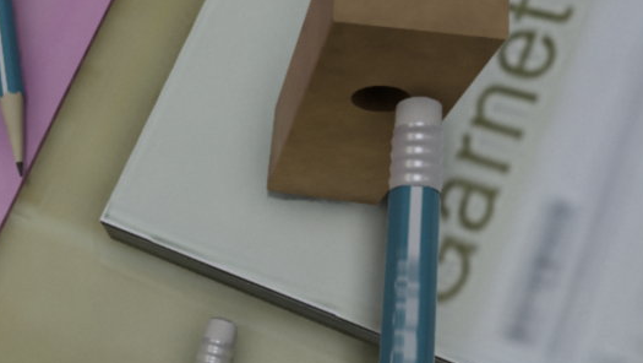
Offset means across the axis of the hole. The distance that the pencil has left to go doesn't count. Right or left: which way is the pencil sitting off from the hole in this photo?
right
